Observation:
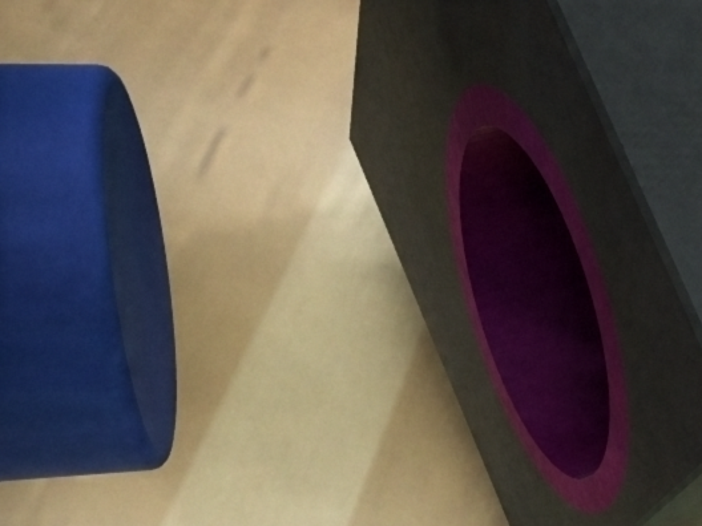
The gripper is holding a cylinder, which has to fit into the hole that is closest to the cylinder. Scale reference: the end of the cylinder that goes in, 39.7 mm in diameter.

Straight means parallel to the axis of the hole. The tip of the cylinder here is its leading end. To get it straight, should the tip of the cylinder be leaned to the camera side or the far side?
Lean it 9.6° to the far side.
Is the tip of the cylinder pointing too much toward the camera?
Yes
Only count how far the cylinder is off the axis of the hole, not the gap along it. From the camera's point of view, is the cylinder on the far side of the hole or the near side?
The near side
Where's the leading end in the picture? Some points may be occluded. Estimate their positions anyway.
(145, 274)
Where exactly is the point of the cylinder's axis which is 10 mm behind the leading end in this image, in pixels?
(36, 277)
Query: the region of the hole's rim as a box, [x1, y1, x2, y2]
[459, 126, 609, 478]
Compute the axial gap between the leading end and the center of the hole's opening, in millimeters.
40 mm
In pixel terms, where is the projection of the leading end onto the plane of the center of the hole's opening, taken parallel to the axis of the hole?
(507, 188)
